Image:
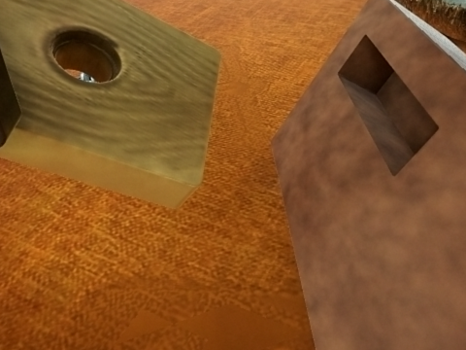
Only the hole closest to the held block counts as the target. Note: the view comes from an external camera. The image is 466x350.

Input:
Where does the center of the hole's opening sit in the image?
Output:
(377, 95)

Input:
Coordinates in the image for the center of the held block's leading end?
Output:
(203, 123)

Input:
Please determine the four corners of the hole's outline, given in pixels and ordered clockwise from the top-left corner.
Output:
(365, 33), (439, 128), (393, 177), (336, 73)

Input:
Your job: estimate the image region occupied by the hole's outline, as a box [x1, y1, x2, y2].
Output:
[336, 33, 439, 177]

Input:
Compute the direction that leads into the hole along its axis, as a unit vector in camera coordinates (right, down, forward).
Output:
[0.82, 0.33, 0.47]

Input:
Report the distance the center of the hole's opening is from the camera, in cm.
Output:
9.0 cm

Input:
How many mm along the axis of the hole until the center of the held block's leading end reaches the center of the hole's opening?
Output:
28.1 mm

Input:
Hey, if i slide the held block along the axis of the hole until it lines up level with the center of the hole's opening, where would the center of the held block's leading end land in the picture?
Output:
(307, 164)

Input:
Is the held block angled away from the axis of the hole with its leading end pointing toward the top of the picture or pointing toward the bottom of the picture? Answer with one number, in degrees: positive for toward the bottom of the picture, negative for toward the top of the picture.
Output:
1

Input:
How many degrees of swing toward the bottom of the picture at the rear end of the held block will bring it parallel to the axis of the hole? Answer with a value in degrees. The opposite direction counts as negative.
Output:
1

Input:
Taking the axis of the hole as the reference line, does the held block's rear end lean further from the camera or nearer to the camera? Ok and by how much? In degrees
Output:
1 degree nearer

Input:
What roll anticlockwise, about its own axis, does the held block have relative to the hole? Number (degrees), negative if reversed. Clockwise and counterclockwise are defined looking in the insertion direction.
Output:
-17

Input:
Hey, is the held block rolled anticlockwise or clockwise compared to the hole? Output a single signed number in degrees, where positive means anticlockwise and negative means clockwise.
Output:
-17

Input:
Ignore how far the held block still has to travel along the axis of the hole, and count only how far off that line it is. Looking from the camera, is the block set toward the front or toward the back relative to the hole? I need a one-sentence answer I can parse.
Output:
It is set toward the back.

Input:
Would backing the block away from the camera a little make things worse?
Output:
Yes
